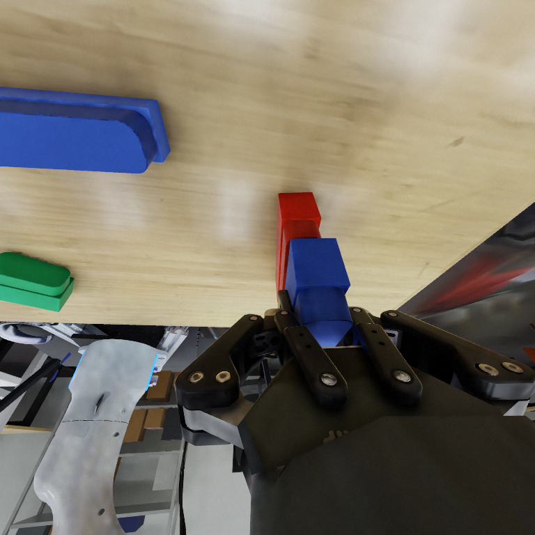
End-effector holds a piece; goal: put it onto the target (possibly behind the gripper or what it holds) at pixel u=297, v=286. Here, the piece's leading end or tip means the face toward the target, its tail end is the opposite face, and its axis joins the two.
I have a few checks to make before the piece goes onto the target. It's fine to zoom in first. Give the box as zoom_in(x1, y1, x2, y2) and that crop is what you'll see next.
zoom_in(190, 190, 360, 360)
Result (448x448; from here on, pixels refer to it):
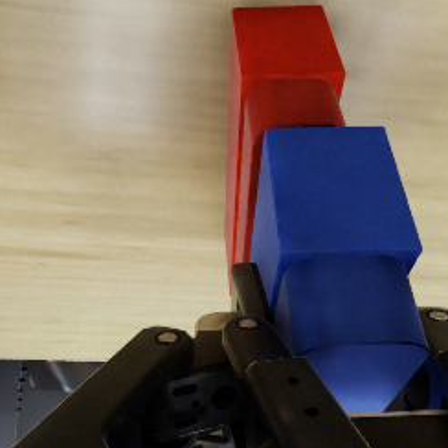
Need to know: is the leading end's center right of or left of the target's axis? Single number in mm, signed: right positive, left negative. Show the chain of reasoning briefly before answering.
Leading end at (294, 256), target at (282, 254)
Gap along the axis ≈ 3.7 mm
Pushed straight on, it lands at (292, 248)
Its miss has a component of 11.4 px right
Scale that way ≈ 2.84 px/mm
Offset = 11.4 / 2.84 = 4.0 mm
So: 4.0
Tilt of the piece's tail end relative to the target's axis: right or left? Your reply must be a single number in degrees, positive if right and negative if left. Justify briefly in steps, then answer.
Leading end at (294, 256)
30 mm back along its center line: (305, 338)
If it were straight, that would be at (308, 336)
The difference has a component of 3.1 px left
At about 3.22 px/mm, that's 3.1 / 3.22 = 1.0 mm
Its tail end leans asin(1.0 / 30) = 2° that way, so its leading end points right
So: -2
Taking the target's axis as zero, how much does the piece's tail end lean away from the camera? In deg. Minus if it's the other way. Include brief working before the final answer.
If it were straight, the piece would be seen about 56° from end-on
It's seen about 59° from end-on
Its tail end leans 59 - 56 = 3° away from the camera, so its leading end points towards the camera
So: 3
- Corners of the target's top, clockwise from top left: (252, 126), (357, 122), (300, 332), (235, 335)
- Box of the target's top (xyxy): [235, 122, 357, 335]
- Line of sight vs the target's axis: 56 degrees
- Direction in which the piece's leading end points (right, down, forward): [-0.02, -0.79, 0.61]
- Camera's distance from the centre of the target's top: 19.9 cm
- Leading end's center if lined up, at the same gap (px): (283, 263)
